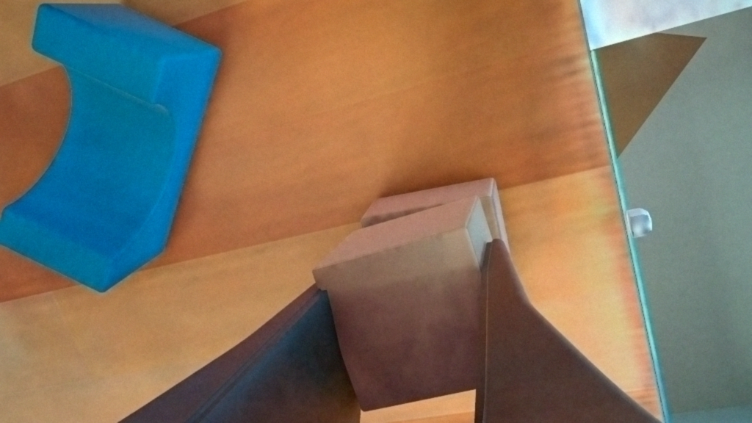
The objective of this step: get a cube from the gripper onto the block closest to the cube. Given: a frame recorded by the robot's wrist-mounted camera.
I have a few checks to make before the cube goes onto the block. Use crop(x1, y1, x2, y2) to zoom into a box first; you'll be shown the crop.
crop(280, 133, 570, 423)
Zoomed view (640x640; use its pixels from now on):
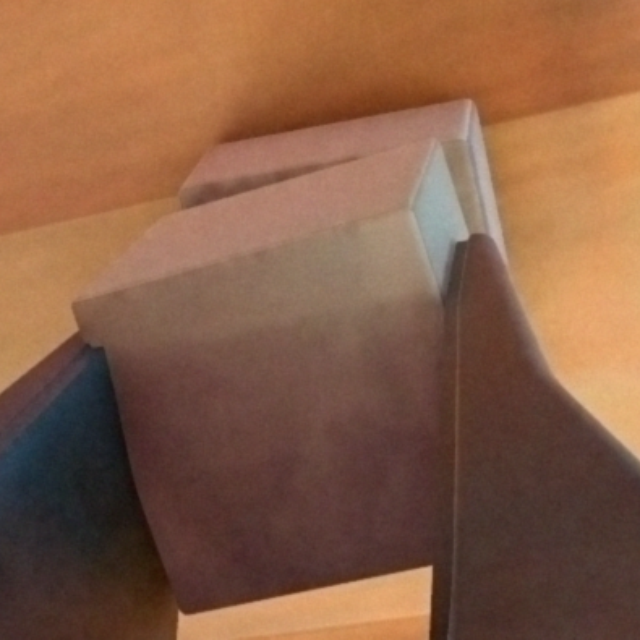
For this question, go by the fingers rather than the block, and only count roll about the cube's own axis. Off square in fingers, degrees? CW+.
-6°
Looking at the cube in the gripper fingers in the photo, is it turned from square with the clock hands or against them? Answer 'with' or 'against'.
against
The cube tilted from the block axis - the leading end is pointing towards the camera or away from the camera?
away
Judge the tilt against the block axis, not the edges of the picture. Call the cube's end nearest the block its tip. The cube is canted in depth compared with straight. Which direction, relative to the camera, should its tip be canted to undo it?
Toward the camera
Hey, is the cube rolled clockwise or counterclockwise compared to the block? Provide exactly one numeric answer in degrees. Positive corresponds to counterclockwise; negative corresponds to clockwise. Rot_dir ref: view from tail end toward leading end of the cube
6
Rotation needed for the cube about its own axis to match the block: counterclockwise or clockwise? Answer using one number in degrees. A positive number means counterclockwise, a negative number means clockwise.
-6
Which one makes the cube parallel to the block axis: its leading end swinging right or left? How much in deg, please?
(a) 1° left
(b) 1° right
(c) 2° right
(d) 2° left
d
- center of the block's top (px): [348, 295]
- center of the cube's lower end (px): [339, 312]
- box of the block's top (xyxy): [172, 134, 526, 439]
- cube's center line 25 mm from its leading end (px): [299, 403]
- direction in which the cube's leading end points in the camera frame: [0.22, -0.21, 0.95]
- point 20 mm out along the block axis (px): [323, 381]
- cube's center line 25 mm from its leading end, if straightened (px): [303, 431]
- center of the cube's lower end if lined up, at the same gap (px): [344, 311]
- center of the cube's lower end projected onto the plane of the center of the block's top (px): [344, 296]
